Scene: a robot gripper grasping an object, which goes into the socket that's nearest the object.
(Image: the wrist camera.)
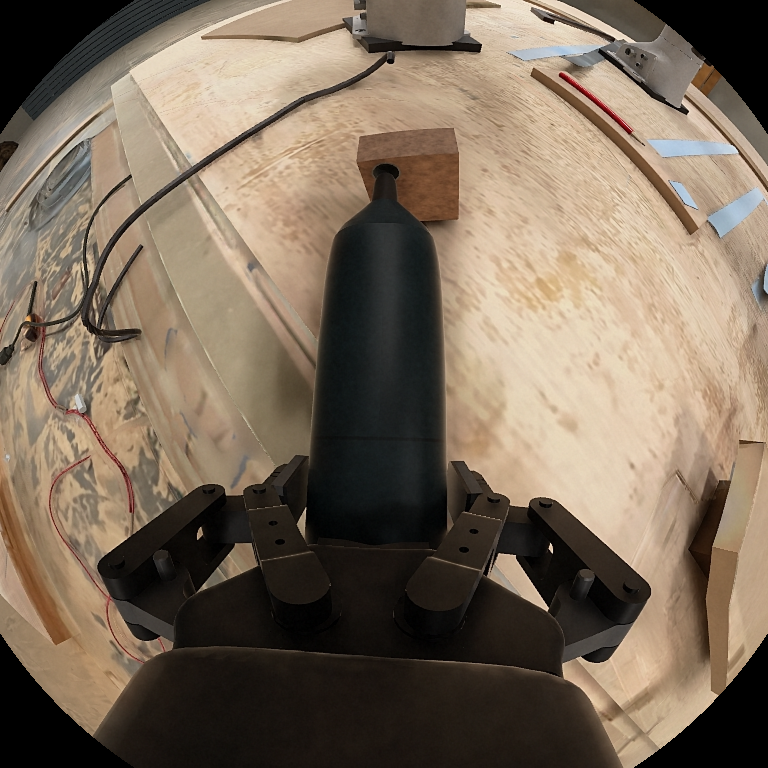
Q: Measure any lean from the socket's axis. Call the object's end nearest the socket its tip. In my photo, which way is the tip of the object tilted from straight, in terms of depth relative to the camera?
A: Away from the camera
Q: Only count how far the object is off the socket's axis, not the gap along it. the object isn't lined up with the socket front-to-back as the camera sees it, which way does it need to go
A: forward, toward the camera
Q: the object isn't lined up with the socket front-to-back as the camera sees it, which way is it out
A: back, away from the camera
